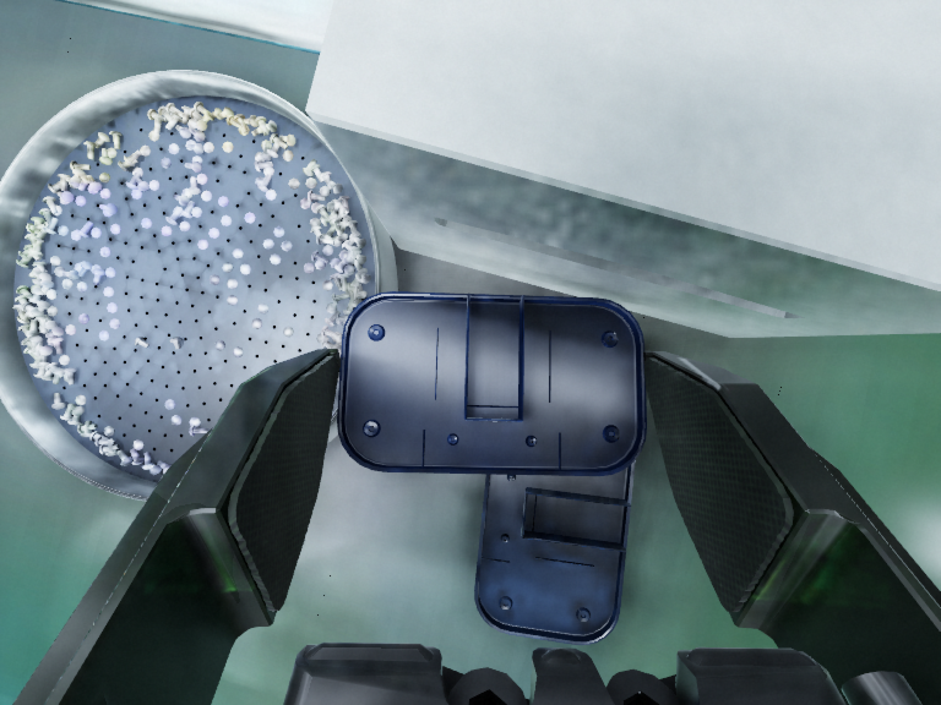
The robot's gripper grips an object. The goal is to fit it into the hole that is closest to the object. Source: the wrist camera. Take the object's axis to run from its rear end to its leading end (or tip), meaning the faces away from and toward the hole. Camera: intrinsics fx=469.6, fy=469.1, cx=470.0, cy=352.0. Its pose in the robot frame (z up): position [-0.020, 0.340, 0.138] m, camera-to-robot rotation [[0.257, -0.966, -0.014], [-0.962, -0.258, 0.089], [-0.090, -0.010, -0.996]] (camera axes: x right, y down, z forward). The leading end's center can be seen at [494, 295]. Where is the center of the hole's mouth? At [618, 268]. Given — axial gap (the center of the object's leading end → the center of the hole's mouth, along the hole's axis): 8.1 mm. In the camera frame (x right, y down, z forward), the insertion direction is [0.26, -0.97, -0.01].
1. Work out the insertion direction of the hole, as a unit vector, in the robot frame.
[1.00, 0.00, 0.00]
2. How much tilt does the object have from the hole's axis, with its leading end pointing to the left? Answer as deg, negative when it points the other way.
14.7
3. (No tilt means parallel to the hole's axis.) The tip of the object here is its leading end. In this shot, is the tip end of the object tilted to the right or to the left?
It's tilted to the left.
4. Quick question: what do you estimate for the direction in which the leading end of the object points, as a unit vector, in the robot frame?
[0.96, 0.25, -0.12]
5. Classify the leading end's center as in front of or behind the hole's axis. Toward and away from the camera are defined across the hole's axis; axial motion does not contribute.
behind
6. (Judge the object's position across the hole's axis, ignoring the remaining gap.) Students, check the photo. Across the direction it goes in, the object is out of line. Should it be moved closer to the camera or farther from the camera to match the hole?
Closer
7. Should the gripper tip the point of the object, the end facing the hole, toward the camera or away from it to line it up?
Toward the camera
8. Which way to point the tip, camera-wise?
Toward the camera.
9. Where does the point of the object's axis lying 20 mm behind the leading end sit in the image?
[492, 380]
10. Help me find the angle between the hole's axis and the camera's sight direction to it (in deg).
77.0
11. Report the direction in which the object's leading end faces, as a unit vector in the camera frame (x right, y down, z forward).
[0.02, -0.99, 0.13]
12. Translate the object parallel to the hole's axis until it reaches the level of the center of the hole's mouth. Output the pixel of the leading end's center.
[502, 261]
